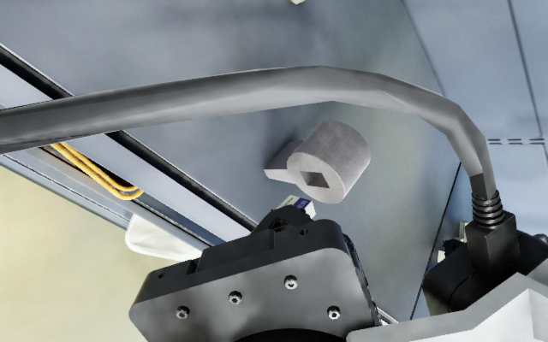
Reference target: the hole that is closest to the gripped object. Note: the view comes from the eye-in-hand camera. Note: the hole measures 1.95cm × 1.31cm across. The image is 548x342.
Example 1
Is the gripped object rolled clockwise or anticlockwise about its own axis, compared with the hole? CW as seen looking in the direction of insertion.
clockwise
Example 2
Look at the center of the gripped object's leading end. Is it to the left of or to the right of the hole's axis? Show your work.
Leading end at [303, 204], hole at [314, 179]
Gap along the axis ≈ 19.8 mm
Pushed straight in, it lands at [320, 182]
Its miss has a component of 6.7 px to the right
Scale that way ≈ 1.57 px/mm
Offset = 6.7 / 1.57 = 4.3 mm
Final answer: right
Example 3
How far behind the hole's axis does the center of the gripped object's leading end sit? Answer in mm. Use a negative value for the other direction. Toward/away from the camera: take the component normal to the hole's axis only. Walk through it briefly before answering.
Leading end at [303, 204], hole at [314, 179]
Gap along the axis ≈ 19.8 mm
Pushed straight in, it lands at [320, 182]
Its miss has a component of 1.3 px toward the viewer
Scale that way ≈ 0.83 px/mm
Offset = 1.3 / 0.83 = 1.6 mm
Final answer: -1.6
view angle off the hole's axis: 58 degrees
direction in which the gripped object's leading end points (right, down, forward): [0.63, -0.54, 0.55]
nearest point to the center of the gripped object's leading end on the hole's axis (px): [296, 200]
